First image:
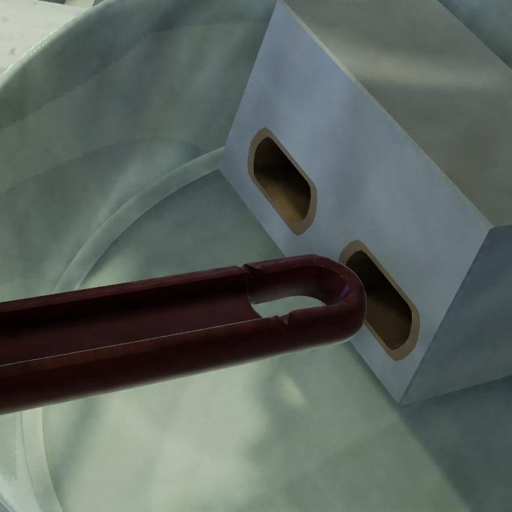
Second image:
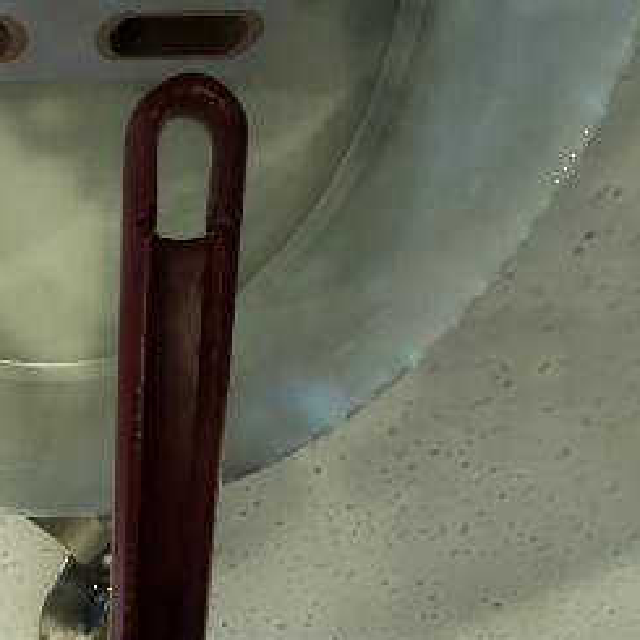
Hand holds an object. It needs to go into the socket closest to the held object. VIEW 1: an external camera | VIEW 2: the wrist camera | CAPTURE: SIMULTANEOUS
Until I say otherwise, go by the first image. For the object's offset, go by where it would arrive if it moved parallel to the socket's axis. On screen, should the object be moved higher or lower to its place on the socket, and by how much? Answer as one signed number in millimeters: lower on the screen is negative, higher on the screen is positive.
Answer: -2.1 mm

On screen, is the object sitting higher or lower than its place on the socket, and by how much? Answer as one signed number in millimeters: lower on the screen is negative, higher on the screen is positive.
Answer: +2.1 mm

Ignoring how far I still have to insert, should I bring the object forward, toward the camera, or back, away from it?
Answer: I should bring it back.
